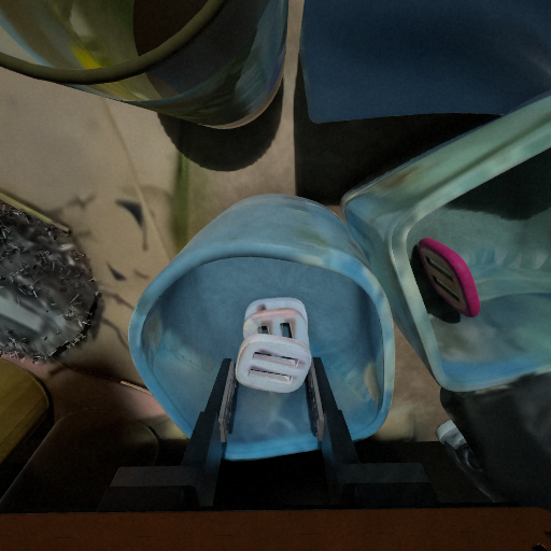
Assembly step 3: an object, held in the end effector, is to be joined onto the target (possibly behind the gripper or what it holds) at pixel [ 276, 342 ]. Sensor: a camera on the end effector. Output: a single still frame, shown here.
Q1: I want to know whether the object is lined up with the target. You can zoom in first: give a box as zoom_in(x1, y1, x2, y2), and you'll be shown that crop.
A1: zoom_in(220, 290, 340, 410)
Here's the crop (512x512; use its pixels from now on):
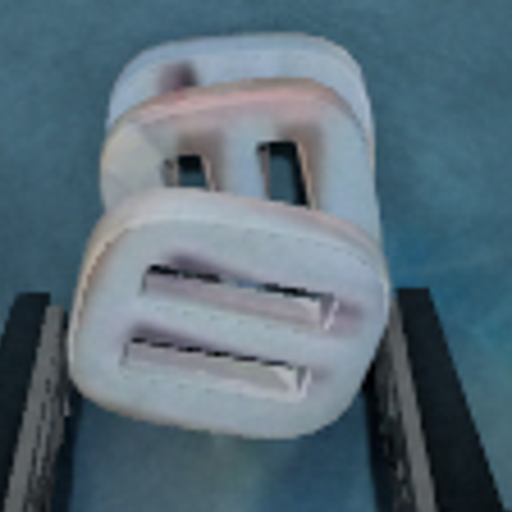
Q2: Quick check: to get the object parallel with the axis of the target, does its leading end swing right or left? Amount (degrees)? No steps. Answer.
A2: 0°
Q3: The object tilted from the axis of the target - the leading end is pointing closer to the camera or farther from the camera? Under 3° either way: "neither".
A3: Closer
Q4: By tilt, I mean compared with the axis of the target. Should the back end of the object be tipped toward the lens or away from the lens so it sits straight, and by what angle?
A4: Toward the lens, 5°
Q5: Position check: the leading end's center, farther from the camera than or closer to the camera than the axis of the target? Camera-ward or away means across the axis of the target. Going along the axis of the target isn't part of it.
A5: Farther
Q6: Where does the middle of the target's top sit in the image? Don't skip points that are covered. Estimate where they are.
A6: [241, 224]
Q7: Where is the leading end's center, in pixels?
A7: [226, 301]
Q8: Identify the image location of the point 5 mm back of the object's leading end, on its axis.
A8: [225, 331]
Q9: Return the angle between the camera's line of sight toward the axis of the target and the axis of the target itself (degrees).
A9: 38°
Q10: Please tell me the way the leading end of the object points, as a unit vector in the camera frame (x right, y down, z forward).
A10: [0.00, -0.49, 0.87]
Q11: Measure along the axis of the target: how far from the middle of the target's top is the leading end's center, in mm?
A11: 12.9 mm
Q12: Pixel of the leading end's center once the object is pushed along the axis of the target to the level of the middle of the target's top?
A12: [227, 239]
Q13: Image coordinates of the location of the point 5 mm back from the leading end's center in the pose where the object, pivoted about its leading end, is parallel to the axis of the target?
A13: [225, 328]
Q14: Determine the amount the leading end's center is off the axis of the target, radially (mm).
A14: 3.4 mm
